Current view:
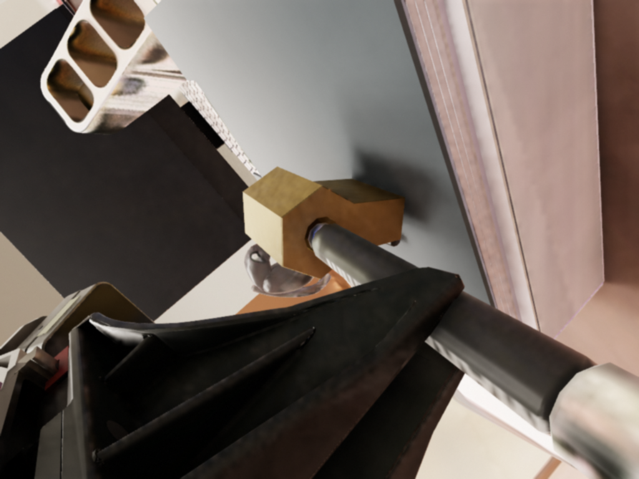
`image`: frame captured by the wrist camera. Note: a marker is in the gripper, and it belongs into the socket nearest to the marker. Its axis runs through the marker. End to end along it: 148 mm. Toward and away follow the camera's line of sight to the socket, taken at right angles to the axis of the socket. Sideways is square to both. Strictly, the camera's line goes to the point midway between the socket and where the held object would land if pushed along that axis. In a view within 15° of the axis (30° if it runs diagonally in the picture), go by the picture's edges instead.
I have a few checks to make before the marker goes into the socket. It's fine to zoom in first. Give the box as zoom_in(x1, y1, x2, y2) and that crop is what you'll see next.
zoom_in(260, 190, 420, 350)
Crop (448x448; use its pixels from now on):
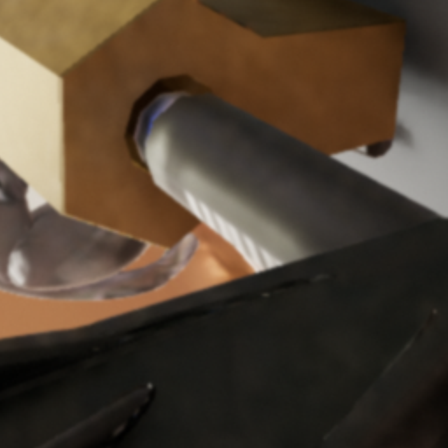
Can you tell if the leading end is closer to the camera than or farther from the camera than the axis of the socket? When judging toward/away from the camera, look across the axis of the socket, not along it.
Closer
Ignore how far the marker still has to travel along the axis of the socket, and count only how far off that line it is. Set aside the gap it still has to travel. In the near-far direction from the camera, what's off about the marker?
It's too near the camera.
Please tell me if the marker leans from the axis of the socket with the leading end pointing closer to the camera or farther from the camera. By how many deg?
Farther, 9°
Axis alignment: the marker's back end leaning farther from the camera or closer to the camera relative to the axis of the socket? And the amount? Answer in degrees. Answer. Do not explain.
Closer, 9°
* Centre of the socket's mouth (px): (172, 126)
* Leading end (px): (169, 129)
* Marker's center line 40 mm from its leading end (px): (310, 220)
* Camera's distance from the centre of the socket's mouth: 16.0 cm
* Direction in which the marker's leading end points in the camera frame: [-0.40, -0.27, 0.88]
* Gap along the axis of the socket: 3.6 mm
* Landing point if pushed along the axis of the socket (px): (157, 121)
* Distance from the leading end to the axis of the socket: 3.0 mm
